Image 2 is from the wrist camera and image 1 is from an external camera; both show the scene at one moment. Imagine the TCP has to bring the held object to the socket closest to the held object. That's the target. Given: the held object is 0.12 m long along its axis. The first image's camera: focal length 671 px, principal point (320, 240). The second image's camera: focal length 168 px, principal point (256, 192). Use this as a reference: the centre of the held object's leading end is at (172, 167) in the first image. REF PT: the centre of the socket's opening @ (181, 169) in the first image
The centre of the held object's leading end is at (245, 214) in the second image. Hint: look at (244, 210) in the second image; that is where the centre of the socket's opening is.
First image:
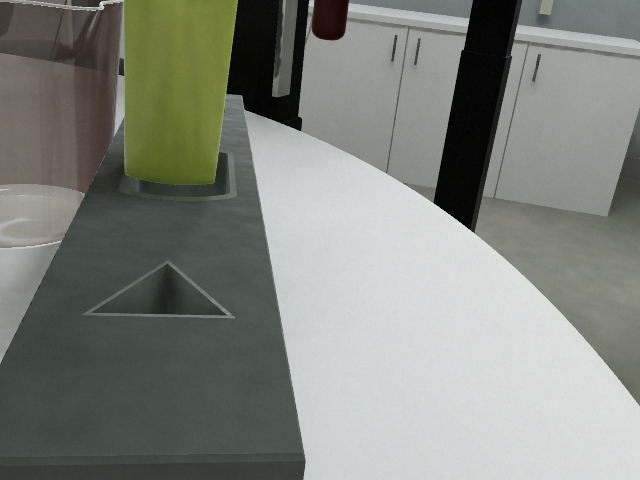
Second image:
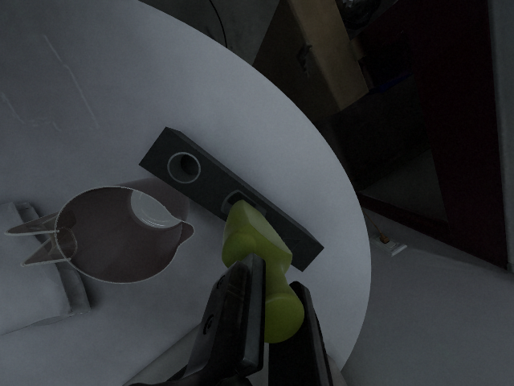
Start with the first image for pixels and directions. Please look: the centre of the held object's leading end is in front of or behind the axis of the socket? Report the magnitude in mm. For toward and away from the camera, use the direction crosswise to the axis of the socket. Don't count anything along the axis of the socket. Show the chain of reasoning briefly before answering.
The first image: leading end at (172, 167), socket at (181, 169)
The second image: leading end at (245, 214), socket at (244, 210)
Let g be the gap along the axis, d the offset away from the first image's camera, and s the offset to the right in the first image
s ≈ -2.3 mm
In the first image it looks 0.3 mm out along the axis: 0.95 g + 0.31 d = 0.3
In the second image it looks 3.8 mm out along the axis: 0.38 g - 0.72 d - 0.58 s = 3.8
Solving: g = 1.2 mm, d = -2.8 mm
Final answer: In front, 2.8 mm
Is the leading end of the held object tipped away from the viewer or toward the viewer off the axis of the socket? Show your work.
If it were straight, the held object would be seen about 72° from end-on
It's seen about 74° from end-on
Its rear end leans 74 - 72 = 2° away from the viewer, so its leading end points toward the viewer
Final answer: Toward
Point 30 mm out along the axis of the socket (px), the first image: (184, 56)
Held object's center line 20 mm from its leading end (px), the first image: (177, 92)
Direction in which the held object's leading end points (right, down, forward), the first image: [-0.14, 0.93, 0.35]
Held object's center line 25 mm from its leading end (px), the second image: (248, 223)
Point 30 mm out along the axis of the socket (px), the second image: (247, 223)
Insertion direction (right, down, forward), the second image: [-0.18, -0.26, 0.95]
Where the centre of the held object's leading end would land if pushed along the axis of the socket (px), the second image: (245, 213)
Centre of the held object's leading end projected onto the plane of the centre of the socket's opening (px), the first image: (172, 172)
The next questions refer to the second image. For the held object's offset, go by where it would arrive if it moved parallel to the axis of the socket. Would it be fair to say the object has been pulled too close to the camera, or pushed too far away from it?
pushed
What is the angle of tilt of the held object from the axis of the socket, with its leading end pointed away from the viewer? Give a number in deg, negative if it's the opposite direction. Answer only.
3
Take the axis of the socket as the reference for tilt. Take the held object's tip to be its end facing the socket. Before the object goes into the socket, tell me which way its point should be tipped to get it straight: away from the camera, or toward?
Toward
